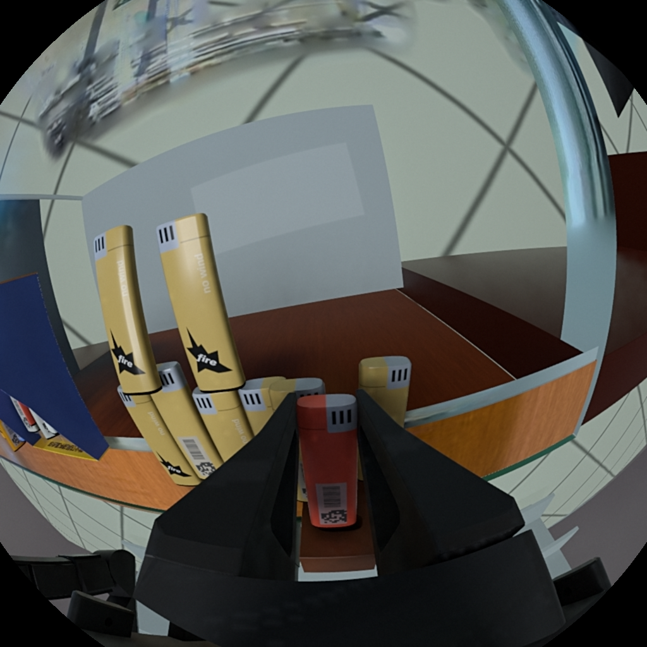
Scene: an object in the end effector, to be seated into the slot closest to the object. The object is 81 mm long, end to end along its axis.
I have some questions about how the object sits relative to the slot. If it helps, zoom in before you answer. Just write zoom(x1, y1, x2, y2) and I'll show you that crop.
zoom(240, 410, 430, 600)
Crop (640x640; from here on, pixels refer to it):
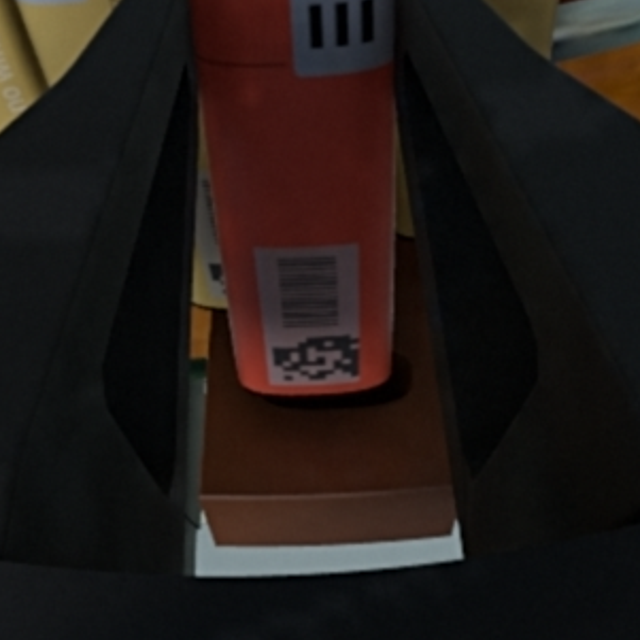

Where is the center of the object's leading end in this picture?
(314, 373)

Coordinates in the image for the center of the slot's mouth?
(335, 379)

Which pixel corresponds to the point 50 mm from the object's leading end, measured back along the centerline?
(301, 162)

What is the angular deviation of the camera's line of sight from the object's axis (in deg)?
36°

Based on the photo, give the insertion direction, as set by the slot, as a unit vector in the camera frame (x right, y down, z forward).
[0.05, 0.95, 0.31]

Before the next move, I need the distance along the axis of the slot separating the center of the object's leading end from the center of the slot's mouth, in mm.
3 mm

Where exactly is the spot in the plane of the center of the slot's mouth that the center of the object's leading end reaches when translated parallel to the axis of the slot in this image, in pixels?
(315, 381)

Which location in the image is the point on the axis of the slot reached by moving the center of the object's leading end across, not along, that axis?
(335, 371)

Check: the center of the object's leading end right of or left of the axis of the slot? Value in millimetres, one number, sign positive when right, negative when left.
-3

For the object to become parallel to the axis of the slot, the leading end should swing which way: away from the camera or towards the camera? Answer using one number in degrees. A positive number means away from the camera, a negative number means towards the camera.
+6

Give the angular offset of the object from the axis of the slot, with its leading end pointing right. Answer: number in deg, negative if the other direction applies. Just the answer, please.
0
